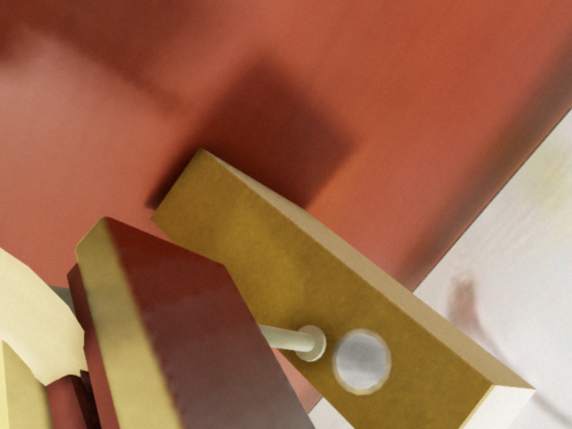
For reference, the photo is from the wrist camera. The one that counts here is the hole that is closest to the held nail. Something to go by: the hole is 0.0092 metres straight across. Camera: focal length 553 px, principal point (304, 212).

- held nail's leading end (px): (311, 343)
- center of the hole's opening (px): (360, 361)
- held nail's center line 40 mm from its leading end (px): (128, 313)
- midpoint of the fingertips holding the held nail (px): (121, 300)
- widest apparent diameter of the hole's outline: 56 px
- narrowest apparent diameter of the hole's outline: 49 px
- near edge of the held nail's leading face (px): (326, 345)
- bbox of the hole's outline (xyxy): [336, 333, 385, 388]
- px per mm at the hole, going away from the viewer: 5.4
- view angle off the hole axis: 22.9°
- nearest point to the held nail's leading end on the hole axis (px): (346, 358)
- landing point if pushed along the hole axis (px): (326, 346)
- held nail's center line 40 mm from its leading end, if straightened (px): (143, 313)
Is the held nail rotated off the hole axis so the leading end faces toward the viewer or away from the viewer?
toward
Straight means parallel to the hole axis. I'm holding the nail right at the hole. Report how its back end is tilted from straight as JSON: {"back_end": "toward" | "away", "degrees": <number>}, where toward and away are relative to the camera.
{"back_end": "away", "degrees": 3.4}
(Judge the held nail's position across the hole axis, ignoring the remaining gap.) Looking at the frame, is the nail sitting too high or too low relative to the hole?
Too high
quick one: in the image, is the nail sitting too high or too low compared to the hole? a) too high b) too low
a
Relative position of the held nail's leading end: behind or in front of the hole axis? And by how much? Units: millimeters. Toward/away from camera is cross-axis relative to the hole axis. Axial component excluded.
behind, 7 mm
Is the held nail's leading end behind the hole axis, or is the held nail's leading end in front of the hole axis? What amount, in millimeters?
behind, 7 mm
